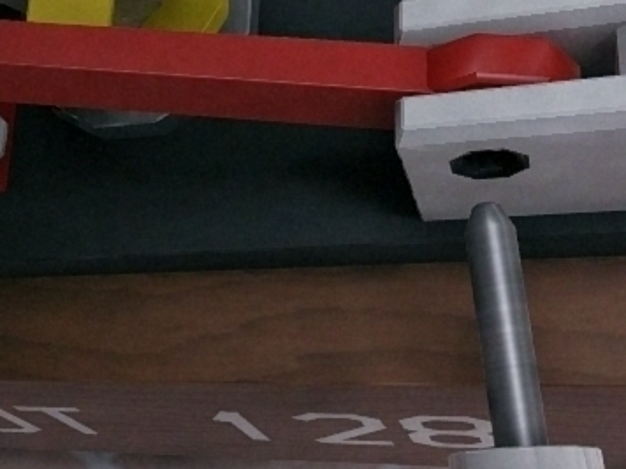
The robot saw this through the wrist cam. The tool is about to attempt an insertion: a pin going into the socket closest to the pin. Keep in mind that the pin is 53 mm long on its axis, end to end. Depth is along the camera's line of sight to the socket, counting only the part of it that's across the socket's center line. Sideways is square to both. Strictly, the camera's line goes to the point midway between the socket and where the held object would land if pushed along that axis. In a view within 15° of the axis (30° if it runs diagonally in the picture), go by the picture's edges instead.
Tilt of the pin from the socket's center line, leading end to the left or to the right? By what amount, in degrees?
left, 5.6°

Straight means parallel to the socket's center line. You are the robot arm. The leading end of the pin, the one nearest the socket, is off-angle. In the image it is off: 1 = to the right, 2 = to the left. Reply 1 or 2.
2

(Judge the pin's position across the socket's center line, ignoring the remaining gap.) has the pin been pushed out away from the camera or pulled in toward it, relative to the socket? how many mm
pulled in toward the camera, 2.3 mm

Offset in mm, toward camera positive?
2.3 mm

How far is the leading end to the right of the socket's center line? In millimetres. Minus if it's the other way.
-0.5

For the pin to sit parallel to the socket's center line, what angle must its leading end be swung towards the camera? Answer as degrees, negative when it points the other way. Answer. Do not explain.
-6.6

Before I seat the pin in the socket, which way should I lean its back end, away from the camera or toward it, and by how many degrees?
Toward the camera, by 6.6 degrees.
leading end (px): [485, 204]
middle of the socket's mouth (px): [489, 164]
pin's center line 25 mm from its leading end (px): [520, 439]
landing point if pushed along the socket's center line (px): [484, 155]
